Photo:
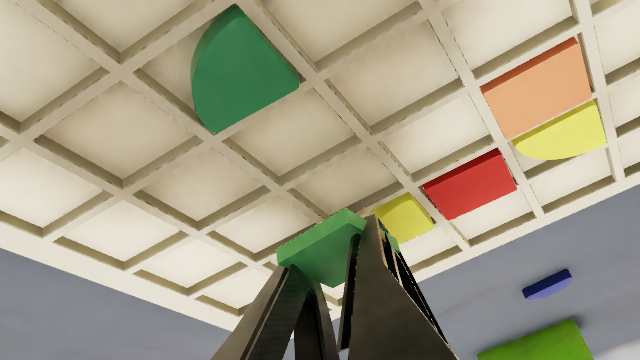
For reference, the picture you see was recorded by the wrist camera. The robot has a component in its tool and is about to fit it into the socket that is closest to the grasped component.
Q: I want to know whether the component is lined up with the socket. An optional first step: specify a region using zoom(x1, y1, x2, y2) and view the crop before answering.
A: zoom(160, 10, 470, 320)
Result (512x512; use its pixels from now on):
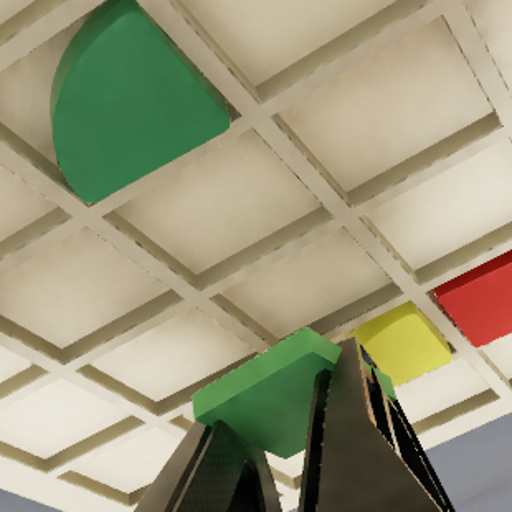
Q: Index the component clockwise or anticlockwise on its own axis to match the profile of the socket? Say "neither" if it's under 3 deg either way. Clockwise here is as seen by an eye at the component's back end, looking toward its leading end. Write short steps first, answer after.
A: Across its leading end, its midline runs from (237, 417) to (351, 352)
Matched to the socket, that would run from (230, 413) to (357, 356)
So it's rolled about 9° anticlockwise
Final answer: Clockwise
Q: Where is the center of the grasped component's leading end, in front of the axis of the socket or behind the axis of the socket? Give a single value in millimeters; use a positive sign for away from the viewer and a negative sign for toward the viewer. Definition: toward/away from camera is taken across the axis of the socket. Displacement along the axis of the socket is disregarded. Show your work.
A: Leading end at (292, 385), socket at (310, 295)
Gap along the axis ≈ 15.7 mm
Pushed straight in, it lands at (272, 311)
Its miss has a component of 4.4 px away from the viewer
Scale that way ≈ 3.07 px/mm
Offset = 4.4 / 3.07 = 1.4 mm
Final answer: +1.4
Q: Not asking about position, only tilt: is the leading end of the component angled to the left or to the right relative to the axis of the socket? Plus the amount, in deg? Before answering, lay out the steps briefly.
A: Leading end at (292, 385)
10 mm back along its center line: (303, 437)
If it were straight, that would be at (306, 437)
The difference has a component of 2.9 px to the left
At about 6.08 px/mm, that's 2.9 / 6.08 = 0.5 mm
Its back end leans asin(0.5 / 10) = 3° that way, so its leading end points to the right
Final answer: Right, 3 deg
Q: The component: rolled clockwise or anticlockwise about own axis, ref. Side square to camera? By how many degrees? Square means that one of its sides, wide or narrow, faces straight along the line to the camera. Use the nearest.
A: Anticlockwise, 32 deg
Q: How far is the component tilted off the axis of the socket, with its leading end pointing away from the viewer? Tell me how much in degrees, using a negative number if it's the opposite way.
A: +2
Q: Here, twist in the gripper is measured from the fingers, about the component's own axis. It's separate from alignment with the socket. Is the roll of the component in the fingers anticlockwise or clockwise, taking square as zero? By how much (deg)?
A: Anticlockwise, 9 deg
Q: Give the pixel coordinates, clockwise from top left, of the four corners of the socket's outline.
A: (209, 298), (342, 226), (404, 293), (282, 354)
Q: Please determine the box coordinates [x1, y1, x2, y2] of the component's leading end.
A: [188, 324, 392, 437]
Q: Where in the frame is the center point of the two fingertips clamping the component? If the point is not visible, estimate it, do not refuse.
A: (303, 404)
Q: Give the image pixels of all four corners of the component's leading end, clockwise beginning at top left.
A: (188, 394), (306, 324), (392, 376), (280, 437)
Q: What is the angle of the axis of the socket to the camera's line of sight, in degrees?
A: 56 deg
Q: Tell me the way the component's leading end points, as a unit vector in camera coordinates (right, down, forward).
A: [-0.16, -0.78, 0.61]
